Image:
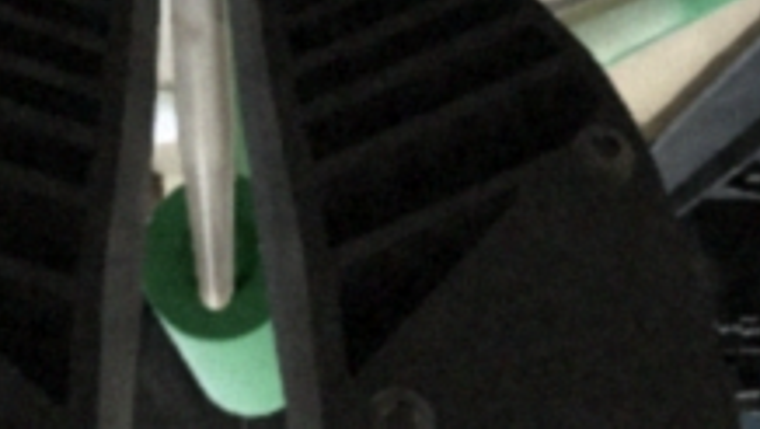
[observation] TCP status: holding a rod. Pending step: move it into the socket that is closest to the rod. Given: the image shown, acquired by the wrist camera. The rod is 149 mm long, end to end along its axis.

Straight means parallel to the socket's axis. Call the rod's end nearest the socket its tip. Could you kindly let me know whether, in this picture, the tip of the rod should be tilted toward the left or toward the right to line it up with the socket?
The tip should be tilted toward the right.
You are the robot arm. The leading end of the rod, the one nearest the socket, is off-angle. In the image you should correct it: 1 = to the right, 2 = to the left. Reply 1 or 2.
1
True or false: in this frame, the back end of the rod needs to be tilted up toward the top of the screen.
False
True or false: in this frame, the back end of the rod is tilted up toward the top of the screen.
True
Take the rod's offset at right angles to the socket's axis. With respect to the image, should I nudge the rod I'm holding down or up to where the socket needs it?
up
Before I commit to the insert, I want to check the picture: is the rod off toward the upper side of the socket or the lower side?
It's off toward the lower side in the picture.
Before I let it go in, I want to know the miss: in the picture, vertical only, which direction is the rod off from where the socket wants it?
Down
